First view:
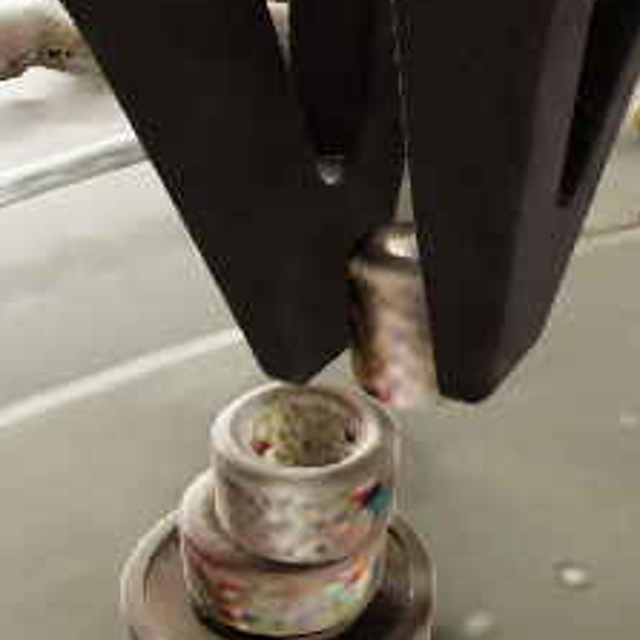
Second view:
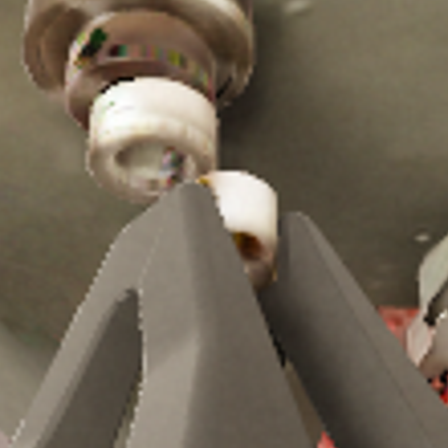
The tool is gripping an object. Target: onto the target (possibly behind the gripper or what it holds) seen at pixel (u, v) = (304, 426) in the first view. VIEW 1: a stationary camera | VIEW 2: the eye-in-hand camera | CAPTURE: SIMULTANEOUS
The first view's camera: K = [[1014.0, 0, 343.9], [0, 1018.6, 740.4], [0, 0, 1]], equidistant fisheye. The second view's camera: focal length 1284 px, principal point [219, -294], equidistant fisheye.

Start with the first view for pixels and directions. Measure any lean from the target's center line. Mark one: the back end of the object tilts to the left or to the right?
left
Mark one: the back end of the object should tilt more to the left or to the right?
right
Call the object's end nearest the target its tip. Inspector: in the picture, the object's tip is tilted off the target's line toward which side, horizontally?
Right
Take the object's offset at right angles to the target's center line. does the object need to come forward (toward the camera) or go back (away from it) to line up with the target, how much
forward, 2.5 mm
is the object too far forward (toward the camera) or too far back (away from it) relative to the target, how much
too far back, 2.5 mm
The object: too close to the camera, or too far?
Too far
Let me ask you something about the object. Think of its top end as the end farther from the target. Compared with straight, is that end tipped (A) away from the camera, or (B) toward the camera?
A
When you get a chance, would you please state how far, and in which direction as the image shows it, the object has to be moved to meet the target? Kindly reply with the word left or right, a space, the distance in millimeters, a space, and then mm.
left 9.2 mm
